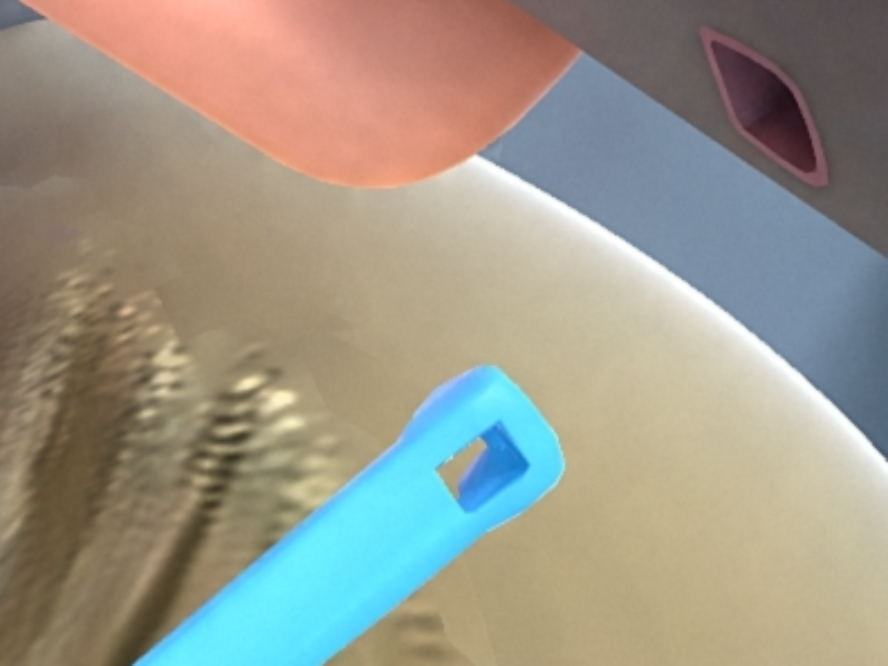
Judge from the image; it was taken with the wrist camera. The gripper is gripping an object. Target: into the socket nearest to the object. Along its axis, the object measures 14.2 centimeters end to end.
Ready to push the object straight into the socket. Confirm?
Not yet. Tilt the object's back end 3° up in the image and 7° farther from the camera, pivoting on its leading end. Move the object 6.8 mm up in the image and 9.4 mm farther from the camera. Then guide it straight in.
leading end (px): [530, 406]
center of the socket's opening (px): [765, 109]
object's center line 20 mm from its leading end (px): [283, 603]
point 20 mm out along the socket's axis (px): [511, 293]
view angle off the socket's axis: 72°
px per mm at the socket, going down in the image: 15.0
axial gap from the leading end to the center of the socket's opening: 24.6 mm
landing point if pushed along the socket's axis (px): [879, 161]
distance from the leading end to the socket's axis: 11.6 mm
